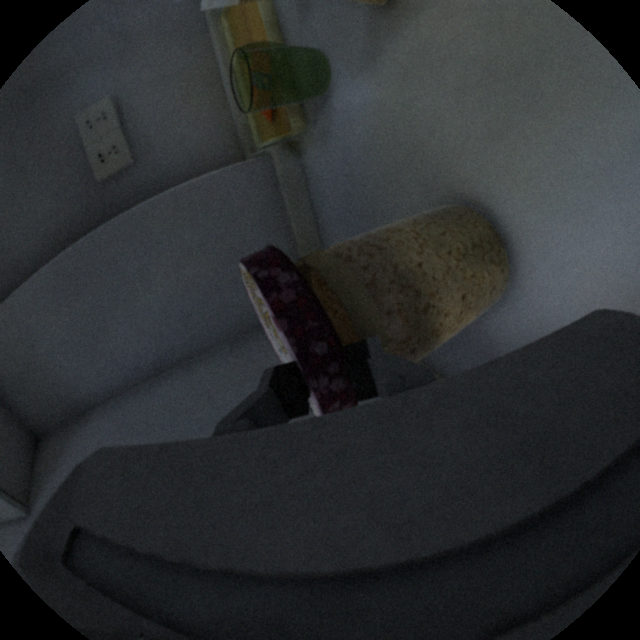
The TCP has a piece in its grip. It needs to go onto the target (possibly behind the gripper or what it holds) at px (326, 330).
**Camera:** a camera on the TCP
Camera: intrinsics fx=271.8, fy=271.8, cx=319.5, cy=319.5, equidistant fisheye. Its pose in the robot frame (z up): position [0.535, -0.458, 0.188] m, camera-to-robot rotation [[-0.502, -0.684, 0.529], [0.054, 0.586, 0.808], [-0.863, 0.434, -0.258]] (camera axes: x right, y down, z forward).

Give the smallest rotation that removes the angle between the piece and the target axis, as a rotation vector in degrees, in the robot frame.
[0, 1, 0]
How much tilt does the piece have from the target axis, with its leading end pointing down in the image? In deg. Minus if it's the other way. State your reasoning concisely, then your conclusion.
Leading end at (306, 330)
10 mm back along its center line: (291, 338)
If it were straight, that would be at (290, 338)
The difference has a component of 0.3 px down in the image
At about 1.8 px/mm, that's 0.3 / 1.8 = 0.2 mm
Its rear end leans asin(0.2 / 10) = 1° that way, so its leading end points up in the image
So: -1
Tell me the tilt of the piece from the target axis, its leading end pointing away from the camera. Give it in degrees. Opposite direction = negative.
0
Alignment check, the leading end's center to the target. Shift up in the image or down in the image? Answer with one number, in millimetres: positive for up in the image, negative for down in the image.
-5.3
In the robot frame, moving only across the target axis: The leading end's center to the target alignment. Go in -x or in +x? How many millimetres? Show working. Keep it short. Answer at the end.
Move down in the image ≈ 5.3 mm, along [-0.85, 0.52, 0.00]
Move away from the camera ≈ 13.3 mm, along [0.52, 0.85, 0.00]
x: 5.3 × -0.85 + 13.3 × 0.52 = 2.4 mm
So: 2.4 mm +x
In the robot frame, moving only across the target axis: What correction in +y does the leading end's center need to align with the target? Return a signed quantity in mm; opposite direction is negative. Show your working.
Move down in the image ≈ 5.3 mm, along [-0.85, 0.52, 0.00]
Move away from the camera ≈ 13.3 mm, along [0.52, 0.85, 0.00]
y: 5.3 × 0.52 + 13.3 × 0.85 = 14.1 mm
So: 14.1
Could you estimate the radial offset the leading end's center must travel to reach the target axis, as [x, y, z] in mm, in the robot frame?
[2.4, 14.1, 0.0]
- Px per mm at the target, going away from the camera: 0.4
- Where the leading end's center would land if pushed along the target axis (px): (327, 319)
